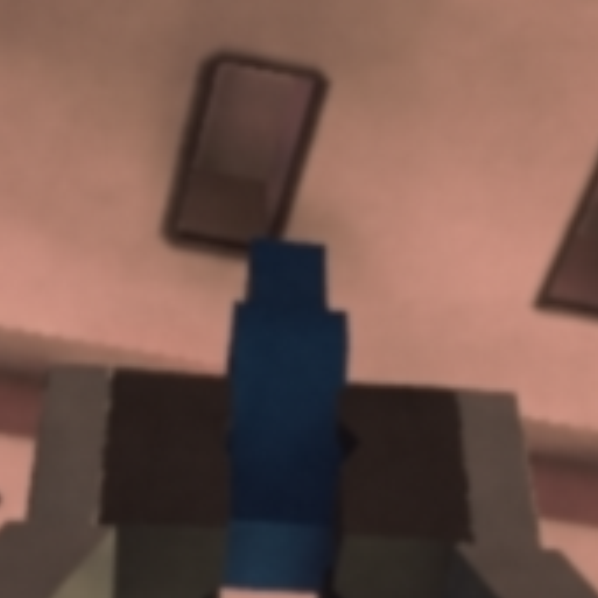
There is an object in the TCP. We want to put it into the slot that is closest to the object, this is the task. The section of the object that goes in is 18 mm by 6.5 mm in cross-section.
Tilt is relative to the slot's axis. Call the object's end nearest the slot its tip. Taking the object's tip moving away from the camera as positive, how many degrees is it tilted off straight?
-5°
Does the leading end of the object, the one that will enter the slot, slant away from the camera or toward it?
toward
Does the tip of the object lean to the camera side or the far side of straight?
It leans to the camera side, by 5°.
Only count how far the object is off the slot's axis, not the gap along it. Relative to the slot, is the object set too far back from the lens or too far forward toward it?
Too far back from the lens, 10 mm.
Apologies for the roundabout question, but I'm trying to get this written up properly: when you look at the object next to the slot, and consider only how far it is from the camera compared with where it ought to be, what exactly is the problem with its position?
It's too far from the camera
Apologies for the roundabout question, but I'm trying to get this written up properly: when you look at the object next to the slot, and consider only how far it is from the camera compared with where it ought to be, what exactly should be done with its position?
Move it closer to the camera
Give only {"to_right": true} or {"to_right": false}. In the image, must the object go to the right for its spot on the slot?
{"to_right": false}
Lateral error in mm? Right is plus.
3 mm
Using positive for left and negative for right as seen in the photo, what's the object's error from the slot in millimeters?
-3 mm
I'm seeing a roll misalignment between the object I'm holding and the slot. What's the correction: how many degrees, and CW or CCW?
8° CW
